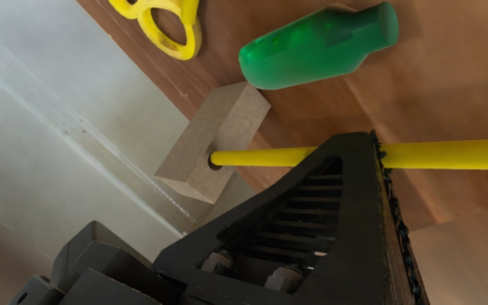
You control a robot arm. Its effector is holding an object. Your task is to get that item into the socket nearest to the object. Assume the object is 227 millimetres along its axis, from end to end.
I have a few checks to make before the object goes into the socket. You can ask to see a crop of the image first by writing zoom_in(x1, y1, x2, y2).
zoom_in(170, 130, 270, 230)
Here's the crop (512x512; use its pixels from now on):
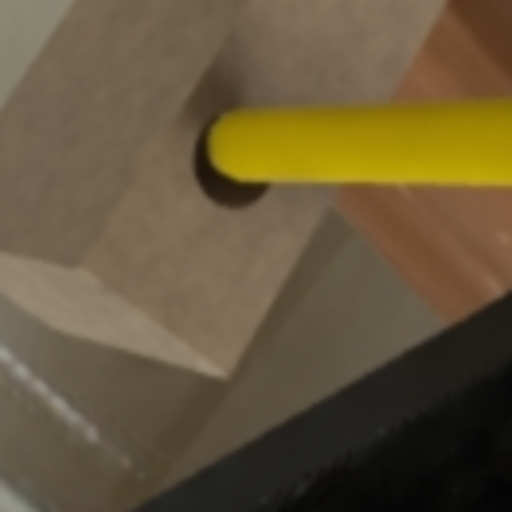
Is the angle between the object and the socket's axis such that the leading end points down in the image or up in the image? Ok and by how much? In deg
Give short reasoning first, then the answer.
Leading end at [228, 144]
30 mm back along its center line: [410, 144]
If it were straight, that would be at [399, 158]
The difference has a component of 15.0 px up in the image
At about 10.27 px/mm, that's 15.0 / 10.27 = 1.5 mm
Its rear end leans asin(1.5 / 30) = 3° that way, so its leading end points down in the image
=> down, 3 deg
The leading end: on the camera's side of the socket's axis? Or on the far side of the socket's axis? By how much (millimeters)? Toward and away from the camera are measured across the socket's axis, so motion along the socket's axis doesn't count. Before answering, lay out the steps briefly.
Leading end at [228, 144], socket at [235, 160]
Gap along the axis ≈ 1.4 mm
Pushed straight in, it lands at [221, 144]
Its miss has a component of 15.5 px towards the camera
Scale that way ≈ 7.48 px/mm
Offset = 15.5 / 7.48 = 2.1 mm
=> camera's side, 2.1 mm
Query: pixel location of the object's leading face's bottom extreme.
[226, 176]
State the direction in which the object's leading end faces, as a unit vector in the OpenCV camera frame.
[-0.66, 0.01, 0.75]
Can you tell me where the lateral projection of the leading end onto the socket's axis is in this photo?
[242, 160]
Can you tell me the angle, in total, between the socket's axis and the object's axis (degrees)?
4 deg
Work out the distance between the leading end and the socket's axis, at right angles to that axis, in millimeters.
2.7 mm
